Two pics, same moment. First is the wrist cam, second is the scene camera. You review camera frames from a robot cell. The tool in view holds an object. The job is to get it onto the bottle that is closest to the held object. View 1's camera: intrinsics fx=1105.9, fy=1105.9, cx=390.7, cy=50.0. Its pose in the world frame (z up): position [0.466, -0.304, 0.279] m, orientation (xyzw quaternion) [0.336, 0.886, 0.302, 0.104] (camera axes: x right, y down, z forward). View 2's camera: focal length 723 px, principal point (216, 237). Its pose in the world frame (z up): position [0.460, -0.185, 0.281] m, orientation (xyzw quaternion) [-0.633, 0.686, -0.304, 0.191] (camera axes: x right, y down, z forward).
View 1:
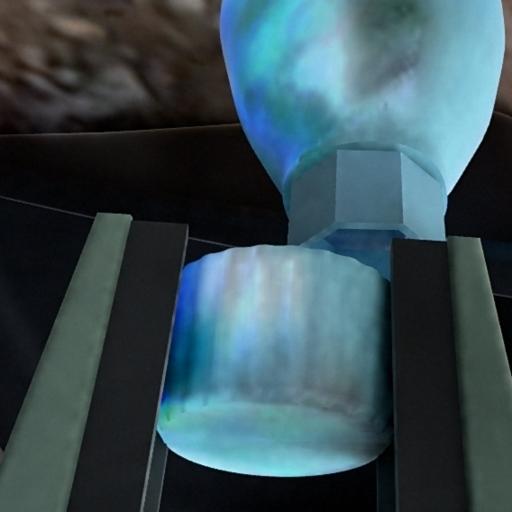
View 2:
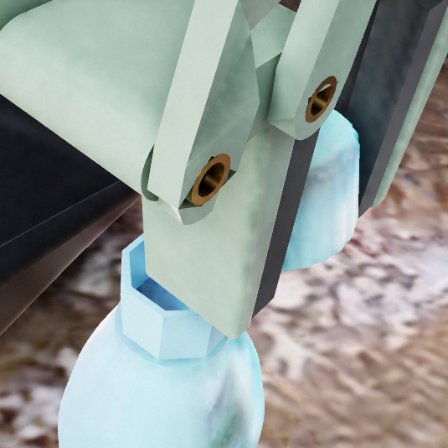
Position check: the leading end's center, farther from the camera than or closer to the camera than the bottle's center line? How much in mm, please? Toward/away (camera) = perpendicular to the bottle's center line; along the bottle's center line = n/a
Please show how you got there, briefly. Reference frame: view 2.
View 2: leading end at (276, 219), bottle at (182, 267)
View 1: leading end at (284, 298), bottle at (365, 278)
Let g be the gap along the axis, d the offset away from view 2's camera, and s the offset to the right in view 2
s ≈ 16.9 mm
In view 2 it looks 11.9 mm out along the axis: 0.63 g + 0.77 d - 0.07 s = 11.9
In view 1 it looks -11.2 mm across the axis (right is positive): -0.9 d - 0.43 s = -11.2
Solving: g = 15.4 mm, d = 4.4 mm
Final answer: 4.4 mm farther
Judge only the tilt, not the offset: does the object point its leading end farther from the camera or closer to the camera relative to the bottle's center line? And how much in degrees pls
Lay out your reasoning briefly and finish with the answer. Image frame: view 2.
Leading end at (276, 219)
10 mm back along its center line: (274, 178)
If it were straight, that would be at (285, 184)
The difference has a component of 4.7 px farther from the camera
At about 3.59 px/mm, that's 4.7 / 3.59 = 1.3 mm
Its back end leans asin(1.3 / 10) = 7° that way, so its leading end points closer to the camera
Final answer: 7° closer
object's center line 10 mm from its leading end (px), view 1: (279, 368)
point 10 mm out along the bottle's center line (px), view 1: (365, 329)
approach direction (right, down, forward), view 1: [-0.02, -0.61, 0.80]
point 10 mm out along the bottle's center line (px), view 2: (186, 236)
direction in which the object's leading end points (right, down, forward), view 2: [0.07, 0.78, 0.63]
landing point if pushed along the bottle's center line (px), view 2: (263, 267)
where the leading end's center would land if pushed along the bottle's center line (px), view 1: (290, 218)
